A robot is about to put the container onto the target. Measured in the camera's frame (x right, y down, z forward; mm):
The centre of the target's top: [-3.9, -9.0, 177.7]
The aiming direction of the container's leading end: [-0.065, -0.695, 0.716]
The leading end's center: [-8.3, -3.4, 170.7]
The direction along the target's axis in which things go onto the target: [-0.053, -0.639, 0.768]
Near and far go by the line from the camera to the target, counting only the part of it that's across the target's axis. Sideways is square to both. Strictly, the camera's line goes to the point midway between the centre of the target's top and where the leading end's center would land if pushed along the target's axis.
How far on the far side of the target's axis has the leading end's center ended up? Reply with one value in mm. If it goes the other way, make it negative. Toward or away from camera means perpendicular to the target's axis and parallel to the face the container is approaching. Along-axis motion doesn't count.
-0.2

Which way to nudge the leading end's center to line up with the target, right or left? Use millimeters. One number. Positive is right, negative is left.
4.8

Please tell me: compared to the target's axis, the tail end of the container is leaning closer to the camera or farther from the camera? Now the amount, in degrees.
Farther, 4 degrees

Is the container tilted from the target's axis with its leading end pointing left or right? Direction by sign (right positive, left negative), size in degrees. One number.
-1
